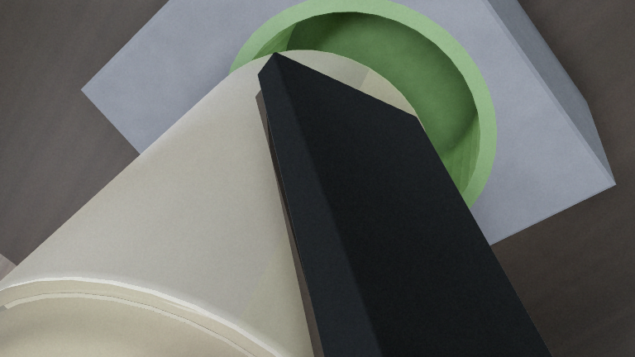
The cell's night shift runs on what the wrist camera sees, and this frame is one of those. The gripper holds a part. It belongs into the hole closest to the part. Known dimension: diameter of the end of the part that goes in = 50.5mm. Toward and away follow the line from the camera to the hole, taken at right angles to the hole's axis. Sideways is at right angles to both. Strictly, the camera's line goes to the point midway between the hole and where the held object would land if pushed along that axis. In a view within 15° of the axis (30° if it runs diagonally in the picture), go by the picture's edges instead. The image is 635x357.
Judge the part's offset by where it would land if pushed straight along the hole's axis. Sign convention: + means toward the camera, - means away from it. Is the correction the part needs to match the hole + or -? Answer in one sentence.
The correction is +.

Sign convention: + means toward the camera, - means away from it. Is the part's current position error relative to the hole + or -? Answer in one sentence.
The error is -.

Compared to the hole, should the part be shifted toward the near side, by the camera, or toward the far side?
Toward the near side, 8.3 mm.

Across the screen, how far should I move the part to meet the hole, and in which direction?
4.3 mm to the right
